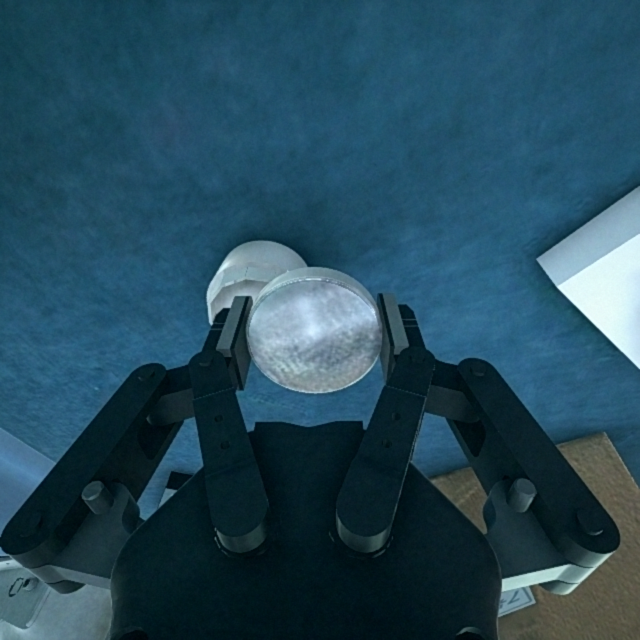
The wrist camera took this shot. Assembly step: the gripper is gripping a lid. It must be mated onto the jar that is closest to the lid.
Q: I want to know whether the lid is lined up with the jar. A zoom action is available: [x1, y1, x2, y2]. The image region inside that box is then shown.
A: [100, 180, 480, 560]
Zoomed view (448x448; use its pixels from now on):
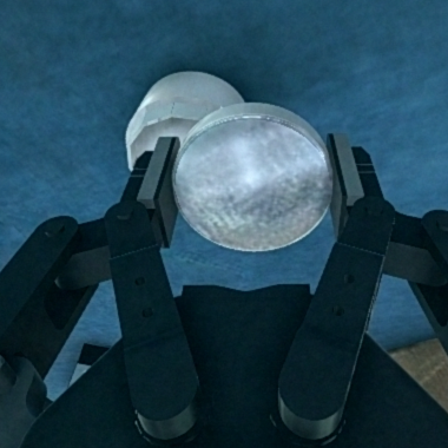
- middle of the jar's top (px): (186, 163)
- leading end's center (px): (253, 173)
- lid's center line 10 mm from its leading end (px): (252, 187)
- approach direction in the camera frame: [0.02, -0.67, 0.74]

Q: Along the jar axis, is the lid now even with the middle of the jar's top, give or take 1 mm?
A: no
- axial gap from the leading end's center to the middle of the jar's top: 1.80 cm
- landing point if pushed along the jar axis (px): (254, 142)
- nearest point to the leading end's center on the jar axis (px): (179, 194)

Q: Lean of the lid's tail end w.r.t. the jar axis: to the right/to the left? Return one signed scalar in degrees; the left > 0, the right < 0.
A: 1.8

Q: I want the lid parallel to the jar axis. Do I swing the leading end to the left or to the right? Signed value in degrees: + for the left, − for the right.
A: 1.8

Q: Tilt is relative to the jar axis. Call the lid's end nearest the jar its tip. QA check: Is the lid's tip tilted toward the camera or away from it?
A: The tip is tilted 12.4° away from the camera.

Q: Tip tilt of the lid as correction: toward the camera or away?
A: As correction, the tip should be tilted 12.4° toward the camera.

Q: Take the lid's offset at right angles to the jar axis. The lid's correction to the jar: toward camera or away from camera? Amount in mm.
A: Away from camera, 16.2 mm.

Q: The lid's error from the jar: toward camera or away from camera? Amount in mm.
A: Toward camera, 16.2 mm.
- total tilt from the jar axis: 12.6 degrees
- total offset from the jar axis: 3.10 cm
